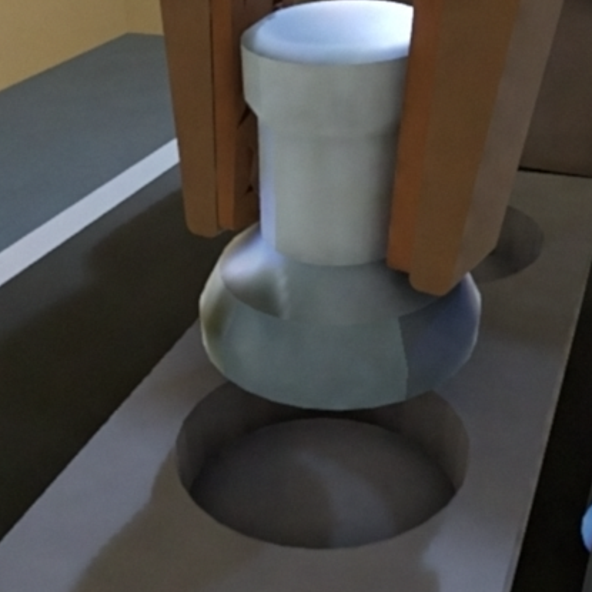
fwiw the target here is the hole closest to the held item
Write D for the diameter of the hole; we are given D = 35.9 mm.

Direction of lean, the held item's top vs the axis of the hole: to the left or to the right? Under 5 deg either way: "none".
none
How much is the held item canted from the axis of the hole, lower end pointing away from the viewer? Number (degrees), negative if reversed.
1
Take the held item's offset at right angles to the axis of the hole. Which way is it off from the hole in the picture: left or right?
Right
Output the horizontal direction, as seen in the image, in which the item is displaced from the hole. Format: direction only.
right
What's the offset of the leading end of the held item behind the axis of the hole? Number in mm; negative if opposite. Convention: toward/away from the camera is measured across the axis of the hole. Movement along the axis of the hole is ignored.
10.4
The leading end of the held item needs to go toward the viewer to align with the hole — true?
yes
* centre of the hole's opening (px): [320, 440]
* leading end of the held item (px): [337, 324]
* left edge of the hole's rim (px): [175, 440]
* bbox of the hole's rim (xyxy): [175, 358, 470, 548]
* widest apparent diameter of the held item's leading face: 272 px
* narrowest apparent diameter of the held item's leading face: 150 px
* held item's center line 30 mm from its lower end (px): [340, 66]
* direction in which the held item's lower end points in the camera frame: [0.06, 0.73, 0.68]
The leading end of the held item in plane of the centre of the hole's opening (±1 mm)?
no
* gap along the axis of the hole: 10.0 mm
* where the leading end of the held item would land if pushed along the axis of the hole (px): [336, 390]
